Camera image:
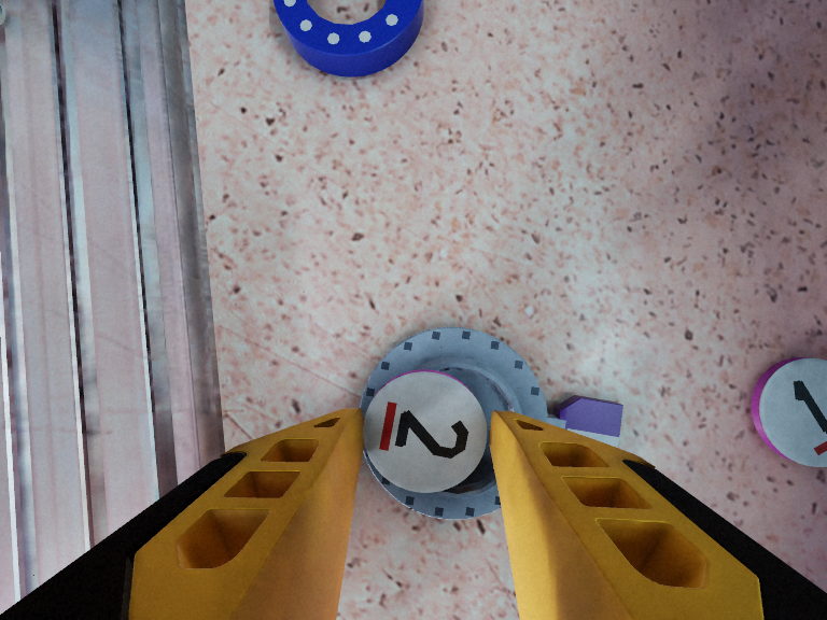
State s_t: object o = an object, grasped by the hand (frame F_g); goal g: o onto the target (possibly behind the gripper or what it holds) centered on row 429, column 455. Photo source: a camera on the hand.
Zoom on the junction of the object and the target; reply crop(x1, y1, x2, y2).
crop(280, 240, 620, 580)
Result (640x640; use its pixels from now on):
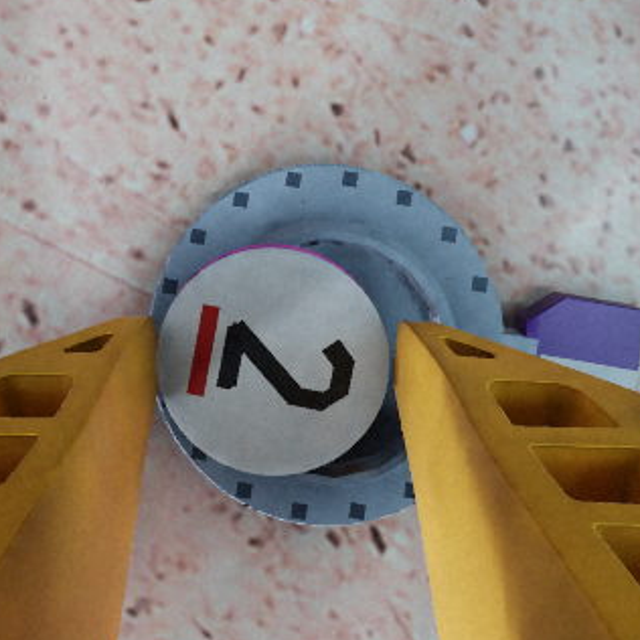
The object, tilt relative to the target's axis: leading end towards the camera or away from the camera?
Towards
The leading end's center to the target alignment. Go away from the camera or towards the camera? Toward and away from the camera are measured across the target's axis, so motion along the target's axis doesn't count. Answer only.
Away
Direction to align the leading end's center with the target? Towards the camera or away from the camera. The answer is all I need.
Away
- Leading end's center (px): (272, 354)
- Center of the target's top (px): (329, 356)
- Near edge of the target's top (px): (304, 229)
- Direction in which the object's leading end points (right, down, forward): [0.03, -0.05, 1.00]
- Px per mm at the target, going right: 5.4
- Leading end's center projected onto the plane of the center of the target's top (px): (271, 344)
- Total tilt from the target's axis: 6°
